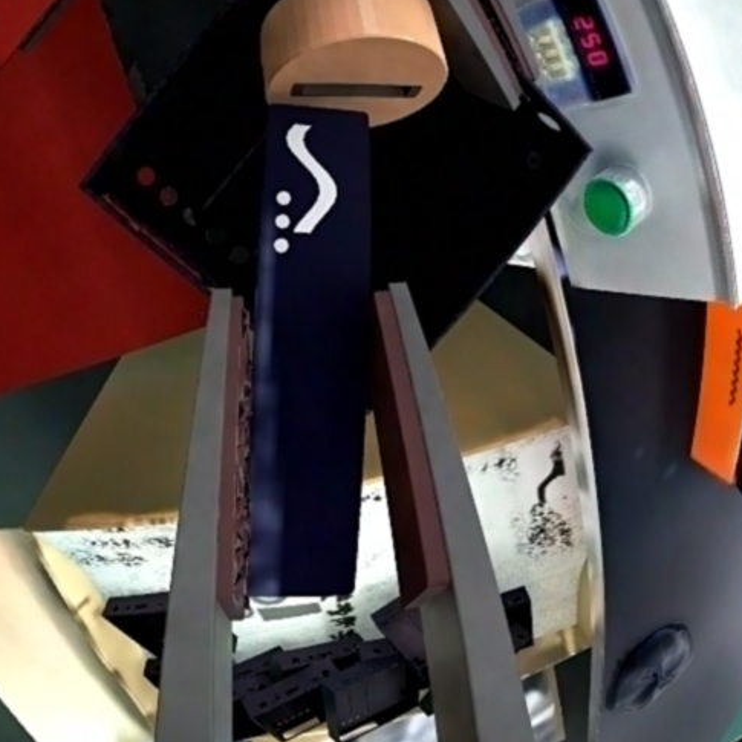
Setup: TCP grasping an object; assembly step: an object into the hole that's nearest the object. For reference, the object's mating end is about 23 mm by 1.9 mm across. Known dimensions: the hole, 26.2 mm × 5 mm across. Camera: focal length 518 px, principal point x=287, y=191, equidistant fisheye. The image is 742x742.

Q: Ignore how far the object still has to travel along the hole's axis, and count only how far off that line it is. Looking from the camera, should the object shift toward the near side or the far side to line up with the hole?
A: Far side

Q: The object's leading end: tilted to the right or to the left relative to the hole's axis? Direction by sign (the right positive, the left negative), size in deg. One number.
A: 7

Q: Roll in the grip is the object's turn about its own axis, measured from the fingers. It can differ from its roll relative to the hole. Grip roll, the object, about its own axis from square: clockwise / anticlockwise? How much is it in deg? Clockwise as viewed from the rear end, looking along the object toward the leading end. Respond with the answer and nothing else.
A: clockwise, 5°
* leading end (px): x=318, y=108
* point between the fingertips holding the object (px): x=309, y=326
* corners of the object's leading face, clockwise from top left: x=268, y=101, x=369, y=111, x=367, y=114, x=267, y=105
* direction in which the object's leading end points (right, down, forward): [0.04, -0.95, 0.31]
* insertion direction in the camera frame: [-0.09, -0.94, 0.33]
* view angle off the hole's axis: 61°
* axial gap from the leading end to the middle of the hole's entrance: 5.0 mm
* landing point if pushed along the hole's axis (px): x=316, y=89
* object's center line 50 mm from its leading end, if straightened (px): x=345, y=334
